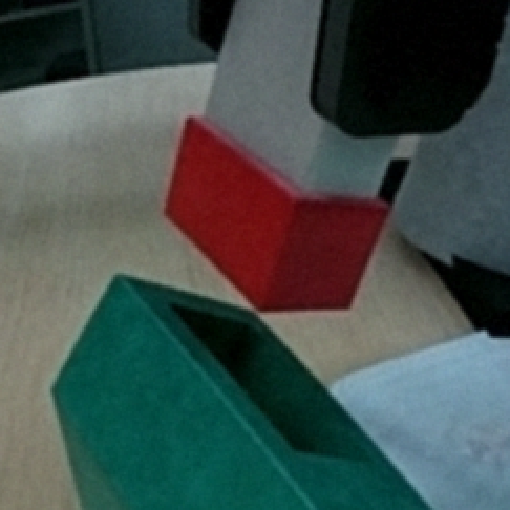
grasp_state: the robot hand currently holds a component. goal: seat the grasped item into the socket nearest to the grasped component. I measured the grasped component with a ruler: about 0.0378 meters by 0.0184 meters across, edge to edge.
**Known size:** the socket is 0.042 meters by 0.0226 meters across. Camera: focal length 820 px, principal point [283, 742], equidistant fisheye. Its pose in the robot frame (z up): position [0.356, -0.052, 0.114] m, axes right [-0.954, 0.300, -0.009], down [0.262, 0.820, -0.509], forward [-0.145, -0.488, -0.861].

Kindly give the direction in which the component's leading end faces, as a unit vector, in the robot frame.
[0.27, -0.07, -0.96]

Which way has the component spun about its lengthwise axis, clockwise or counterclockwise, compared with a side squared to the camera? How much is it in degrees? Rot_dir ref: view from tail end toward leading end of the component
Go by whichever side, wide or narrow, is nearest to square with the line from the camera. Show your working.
Across its leading end, its midline runs from [205, 259] to [295, 258]
Square to the camera, that would run from [200, 245] to [302, 272]
So it's rolled about 35° counterclockwise
Final answer: 35° counterclockwise

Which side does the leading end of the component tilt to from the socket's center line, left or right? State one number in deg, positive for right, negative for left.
16

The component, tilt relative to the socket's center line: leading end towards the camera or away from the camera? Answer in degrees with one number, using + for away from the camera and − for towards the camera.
14

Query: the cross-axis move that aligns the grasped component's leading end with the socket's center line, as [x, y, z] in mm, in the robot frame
[-7.4, 14.2, -5.4]

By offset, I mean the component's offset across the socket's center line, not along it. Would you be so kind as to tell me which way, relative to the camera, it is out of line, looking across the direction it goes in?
Away from the camera

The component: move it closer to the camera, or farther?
Closer

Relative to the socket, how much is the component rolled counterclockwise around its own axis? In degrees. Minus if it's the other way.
-5

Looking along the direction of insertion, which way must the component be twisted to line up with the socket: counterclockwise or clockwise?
counterclockwise

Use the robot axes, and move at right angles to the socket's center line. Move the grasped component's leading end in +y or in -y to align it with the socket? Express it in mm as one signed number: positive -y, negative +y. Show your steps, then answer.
Move right ≈ 15.0 mm, along [-0.70, 0.50, -0.51]
Move away from the camera ≈ -7.8 mm, along [-0.40, -0.87, -0.29]
y: 15.0 × 0.5 + -7.8 × -0.87 = 14.3 mm
Final answer: -14.3
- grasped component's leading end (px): [251, 258]
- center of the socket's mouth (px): [270, 379]
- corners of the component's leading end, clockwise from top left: [161, 214], [247, 214], [351, 312], [257, 315]
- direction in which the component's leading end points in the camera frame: [-0.27, 0.50, 0.82]
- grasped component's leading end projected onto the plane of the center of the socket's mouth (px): [207, 322]
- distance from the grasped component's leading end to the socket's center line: 16.9 mm
